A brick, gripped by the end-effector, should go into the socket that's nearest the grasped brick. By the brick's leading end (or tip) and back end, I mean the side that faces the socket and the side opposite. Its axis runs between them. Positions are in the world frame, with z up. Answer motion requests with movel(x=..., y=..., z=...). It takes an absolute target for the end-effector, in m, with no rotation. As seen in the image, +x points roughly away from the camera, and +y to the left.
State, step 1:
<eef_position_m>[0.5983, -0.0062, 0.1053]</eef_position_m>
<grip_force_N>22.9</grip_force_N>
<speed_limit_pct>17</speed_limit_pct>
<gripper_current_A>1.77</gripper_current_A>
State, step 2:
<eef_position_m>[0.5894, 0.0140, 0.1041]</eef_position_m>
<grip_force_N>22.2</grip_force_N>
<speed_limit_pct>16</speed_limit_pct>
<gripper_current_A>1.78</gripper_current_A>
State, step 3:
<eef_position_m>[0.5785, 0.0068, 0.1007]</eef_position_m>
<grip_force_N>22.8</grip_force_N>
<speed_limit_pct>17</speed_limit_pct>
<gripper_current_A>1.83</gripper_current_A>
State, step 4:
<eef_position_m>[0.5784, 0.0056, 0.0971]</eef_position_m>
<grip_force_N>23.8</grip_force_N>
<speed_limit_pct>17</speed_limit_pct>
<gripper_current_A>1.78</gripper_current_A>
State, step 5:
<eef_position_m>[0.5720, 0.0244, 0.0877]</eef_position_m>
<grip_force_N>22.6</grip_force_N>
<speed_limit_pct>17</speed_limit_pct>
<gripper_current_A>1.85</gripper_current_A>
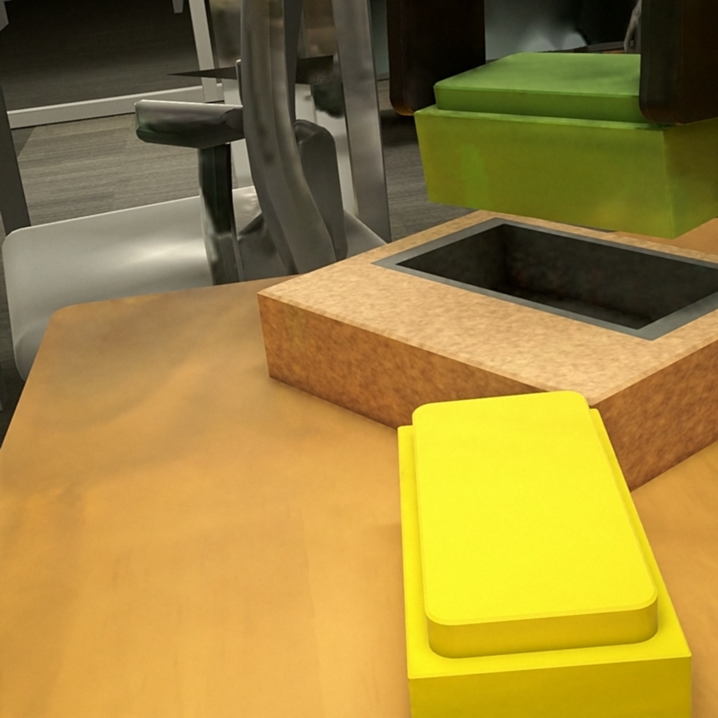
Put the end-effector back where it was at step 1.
movel(x=0.5983, y=-0.0062, z=0.1053)
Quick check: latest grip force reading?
22.6 N
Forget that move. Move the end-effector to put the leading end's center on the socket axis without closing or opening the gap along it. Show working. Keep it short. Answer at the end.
Now at [0.5720, 0.0244, 0.0877]
Move by [0.0023, 0.0068, 0.0000]
x: 0.5720 + 0.0023 = 0.5743
y: 0.0244 + 0.0068 = 0.0312
z: 0.0877 + 0.0000 = 0.0877
Answer: movel(x=0.5743, y=0.0312, z=0.0877)
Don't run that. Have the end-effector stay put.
movel(x=0.5720, y=0.0244, z=0.0877)
